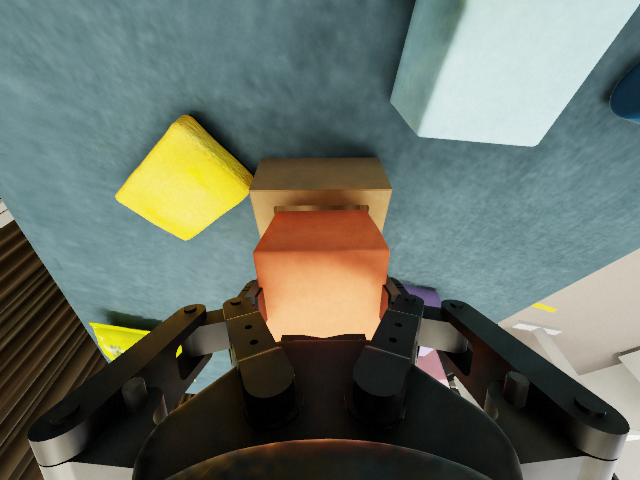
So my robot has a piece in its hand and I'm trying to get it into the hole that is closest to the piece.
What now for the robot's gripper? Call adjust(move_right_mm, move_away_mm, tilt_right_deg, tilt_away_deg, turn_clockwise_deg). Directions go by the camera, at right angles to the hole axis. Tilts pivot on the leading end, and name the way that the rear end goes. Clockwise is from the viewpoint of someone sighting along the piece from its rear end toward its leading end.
adjust(-0.4, 0.2, 0, 19, 1)
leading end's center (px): (322, 249)
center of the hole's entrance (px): (321, 240)
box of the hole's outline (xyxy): [272, 204, 369, 267]
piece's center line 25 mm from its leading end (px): (322, 265)
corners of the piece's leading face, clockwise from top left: (276, 210), (366, 209), (361, 283), (284, 285)
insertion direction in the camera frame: [-0.01, -0.69, 0.72]
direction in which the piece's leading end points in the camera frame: [0.00, -0.41, 0.91]
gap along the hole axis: 12 mm
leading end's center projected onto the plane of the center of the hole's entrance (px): (321, 239)
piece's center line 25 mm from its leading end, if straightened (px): (322, 273)
